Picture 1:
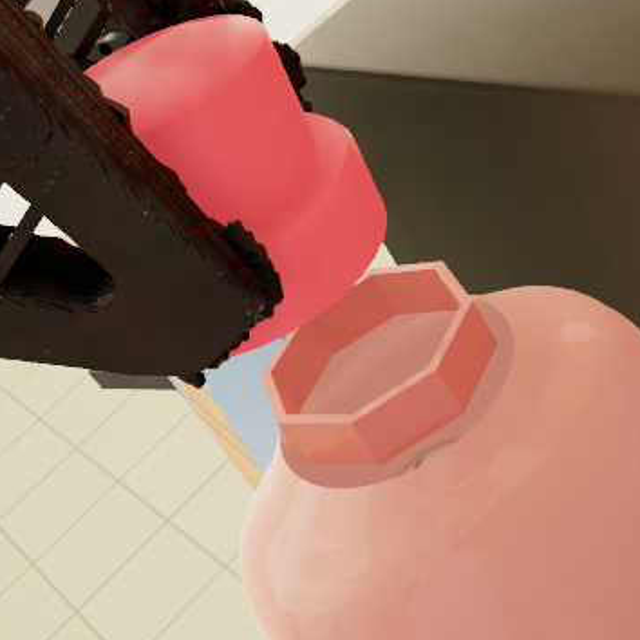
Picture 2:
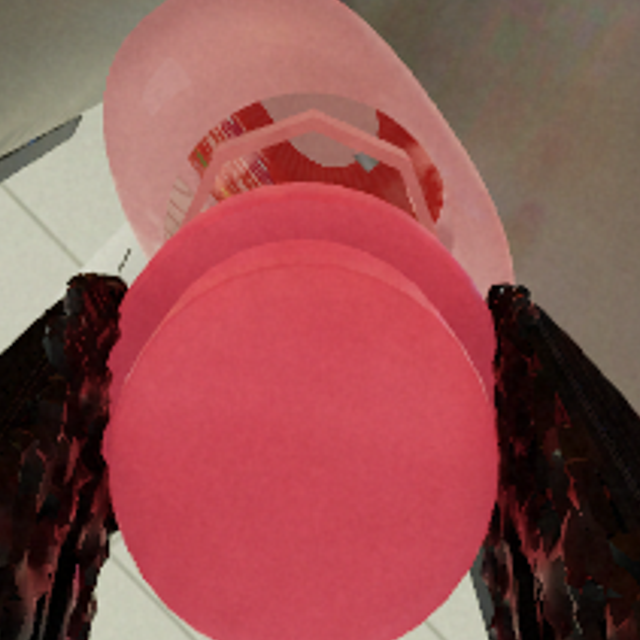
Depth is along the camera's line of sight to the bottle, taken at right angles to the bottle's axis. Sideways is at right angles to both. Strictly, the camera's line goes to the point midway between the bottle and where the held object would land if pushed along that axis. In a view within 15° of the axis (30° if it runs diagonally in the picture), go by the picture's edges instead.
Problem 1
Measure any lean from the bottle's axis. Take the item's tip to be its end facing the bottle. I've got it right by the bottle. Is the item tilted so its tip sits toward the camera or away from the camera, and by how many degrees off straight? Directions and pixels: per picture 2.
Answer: Tip away from the camera, 7°
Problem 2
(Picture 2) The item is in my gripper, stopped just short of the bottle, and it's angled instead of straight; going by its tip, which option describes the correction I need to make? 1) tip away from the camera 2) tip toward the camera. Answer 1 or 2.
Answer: 2
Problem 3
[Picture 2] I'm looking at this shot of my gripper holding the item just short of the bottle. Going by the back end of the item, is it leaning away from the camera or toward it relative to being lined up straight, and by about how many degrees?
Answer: Toward the camera, 7°
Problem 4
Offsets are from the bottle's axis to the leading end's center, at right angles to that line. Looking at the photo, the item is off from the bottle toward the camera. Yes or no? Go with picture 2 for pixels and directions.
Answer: No
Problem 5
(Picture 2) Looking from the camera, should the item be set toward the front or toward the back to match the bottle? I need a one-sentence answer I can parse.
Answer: It should be set toward the front.
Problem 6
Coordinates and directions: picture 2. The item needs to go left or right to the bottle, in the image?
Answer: Right
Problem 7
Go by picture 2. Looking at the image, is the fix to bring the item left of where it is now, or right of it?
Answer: The fix is to bring it right.
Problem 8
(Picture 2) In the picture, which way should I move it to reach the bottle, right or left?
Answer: right
